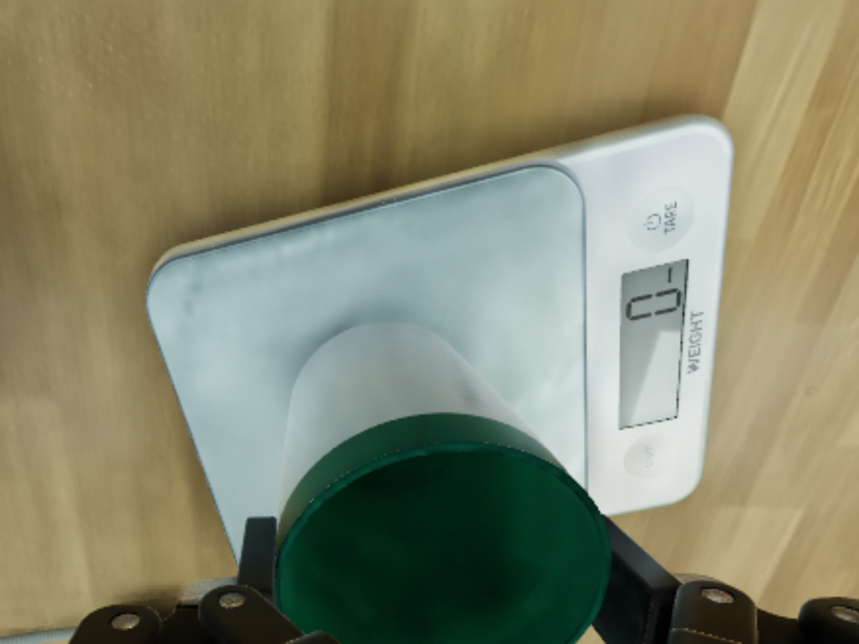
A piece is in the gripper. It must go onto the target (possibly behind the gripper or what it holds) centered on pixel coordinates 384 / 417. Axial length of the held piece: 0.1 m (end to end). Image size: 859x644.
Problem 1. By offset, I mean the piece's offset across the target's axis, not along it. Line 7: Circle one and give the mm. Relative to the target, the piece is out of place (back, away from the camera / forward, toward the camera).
Forward, toward the camera, 9.9 mm
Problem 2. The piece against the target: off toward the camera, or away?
toward the camera
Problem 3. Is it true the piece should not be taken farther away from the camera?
No
